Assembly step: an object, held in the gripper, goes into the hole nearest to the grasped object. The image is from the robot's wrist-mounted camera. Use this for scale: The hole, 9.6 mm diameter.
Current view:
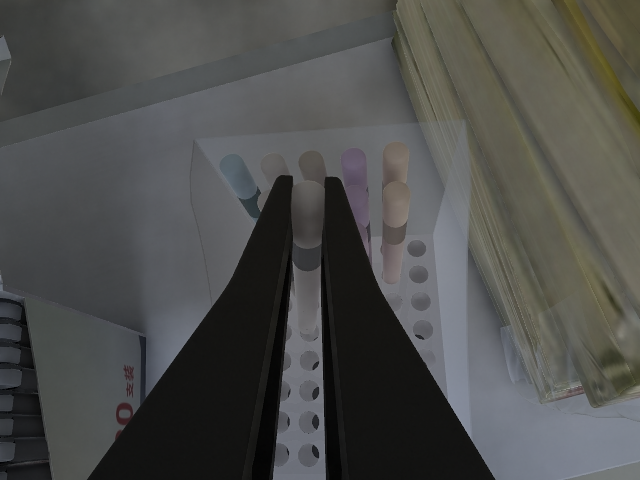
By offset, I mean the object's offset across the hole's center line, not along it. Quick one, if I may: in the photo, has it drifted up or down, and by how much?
Up, 1.6 mm
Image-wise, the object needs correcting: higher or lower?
Lower
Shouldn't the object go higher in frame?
No
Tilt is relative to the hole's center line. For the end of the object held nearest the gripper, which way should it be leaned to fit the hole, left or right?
left
